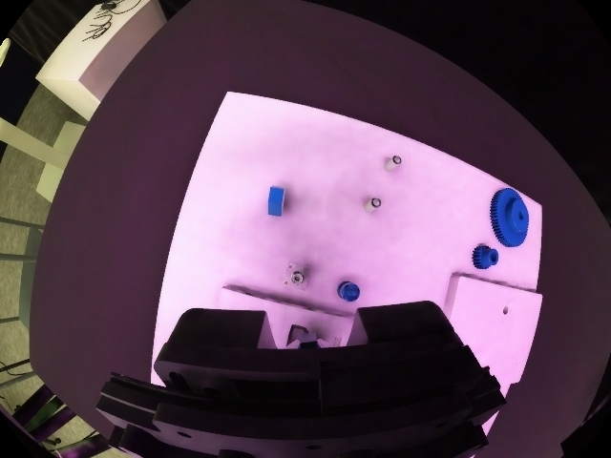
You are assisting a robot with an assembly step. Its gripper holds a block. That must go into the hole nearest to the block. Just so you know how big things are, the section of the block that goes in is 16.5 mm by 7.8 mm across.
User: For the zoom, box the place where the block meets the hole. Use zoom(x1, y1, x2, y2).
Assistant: zoom(280, 290, 380, 390)
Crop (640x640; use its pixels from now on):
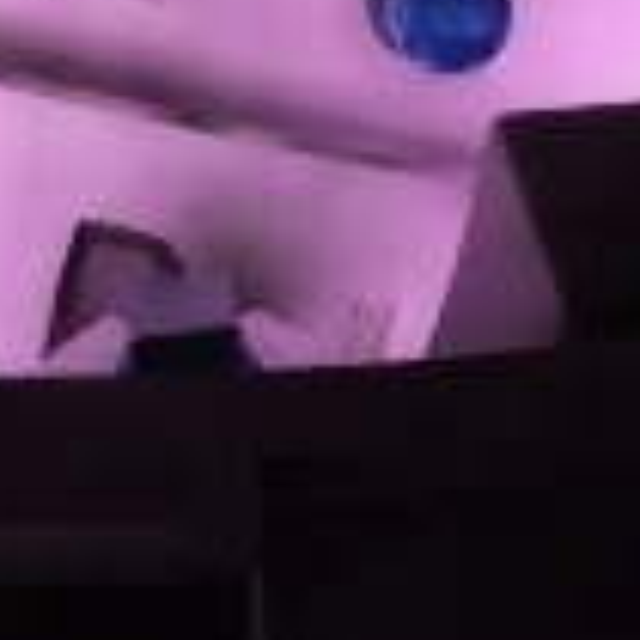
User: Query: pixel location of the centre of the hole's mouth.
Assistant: [115, 324]
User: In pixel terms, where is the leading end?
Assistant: [185, 341]
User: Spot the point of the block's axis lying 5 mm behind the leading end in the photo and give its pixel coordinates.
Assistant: [186, 356]
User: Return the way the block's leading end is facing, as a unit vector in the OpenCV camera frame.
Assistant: [-0.01, 0.12, 0.99]
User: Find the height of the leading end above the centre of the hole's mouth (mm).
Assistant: 1 mm
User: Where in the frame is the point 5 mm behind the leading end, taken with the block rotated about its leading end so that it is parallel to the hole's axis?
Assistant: [189, 356]
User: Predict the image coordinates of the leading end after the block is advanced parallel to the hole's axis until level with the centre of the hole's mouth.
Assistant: [183, 337]
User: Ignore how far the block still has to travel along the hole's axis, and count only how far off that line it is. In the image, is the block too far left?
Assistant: No
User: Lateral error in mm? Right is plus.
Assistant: 7 mm
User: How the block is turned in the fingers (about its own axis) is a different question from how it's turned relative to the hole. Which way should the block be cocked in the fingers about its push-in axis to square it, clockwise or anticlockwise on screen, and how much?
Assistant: clockwise, 7°
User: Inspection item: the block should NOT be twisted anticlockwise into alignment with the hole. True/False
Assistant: True
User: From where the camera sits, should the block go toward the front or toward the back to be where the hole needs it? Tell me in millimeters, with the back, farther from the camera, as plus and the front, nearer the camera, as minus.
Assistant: -3 mm
